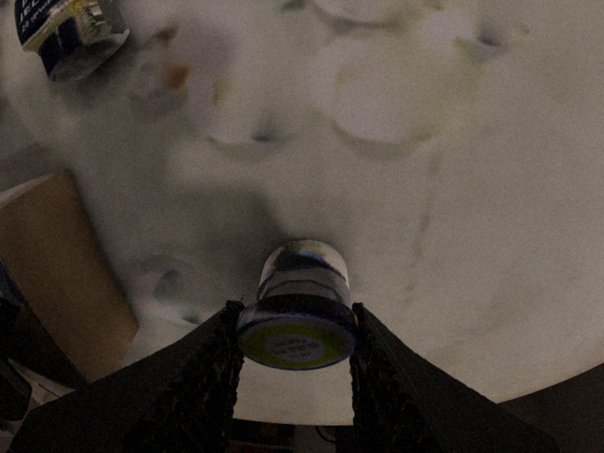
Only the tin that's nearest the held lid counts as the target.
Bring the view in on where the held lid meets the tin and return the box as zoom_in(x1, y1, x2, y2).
zoom_in(220, 180, 410, 370)
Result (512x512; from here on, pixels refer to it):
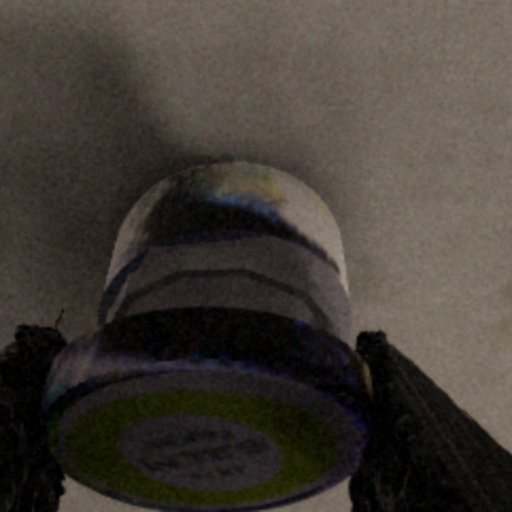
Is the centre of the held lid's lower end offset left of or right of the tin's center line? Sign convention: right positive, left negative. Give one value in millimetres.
-1.6
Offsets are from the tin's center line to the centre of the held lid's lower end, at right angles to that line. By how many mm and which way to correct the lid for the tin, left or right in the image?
1.6 mm right
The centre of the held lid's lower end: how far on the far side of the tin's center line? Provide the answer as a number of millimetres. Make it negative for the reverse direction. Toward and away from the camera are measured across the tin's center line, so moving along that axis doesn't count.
-9.2
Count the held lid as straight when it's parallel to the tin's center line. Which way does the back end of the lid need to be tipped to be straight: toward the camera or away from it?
The back end needs to be tipped toward the camera.
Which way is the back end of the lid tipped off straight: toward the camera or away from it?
The back end is tipped away from the camera.
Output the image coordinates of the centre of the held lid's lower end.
[206, 405]
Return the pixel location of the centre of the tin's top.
[221, 357]
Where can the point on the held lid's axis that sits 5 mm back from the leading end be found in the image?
[204, 440]
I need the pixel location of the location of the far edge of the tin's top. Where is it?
[216, 429]
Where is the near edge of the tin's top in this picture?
[227, 267]
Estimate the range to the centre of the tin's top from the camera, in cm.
11.4 cm
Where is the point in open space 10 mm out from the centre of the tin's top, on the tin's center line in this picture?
[218, 409]
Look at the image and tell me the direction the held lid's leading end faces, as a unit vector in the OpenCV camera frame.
[0.02, -0.62, 0.79]
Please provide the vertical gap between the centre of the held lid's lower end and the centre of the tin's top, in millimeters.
17.0 mm
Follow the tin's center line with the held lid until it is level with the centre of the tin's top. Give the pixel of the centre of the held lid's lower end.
[212, 313]
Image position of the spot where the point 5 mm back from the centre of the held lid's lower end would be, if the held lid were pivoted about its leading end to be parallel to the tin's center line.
[203, 437]
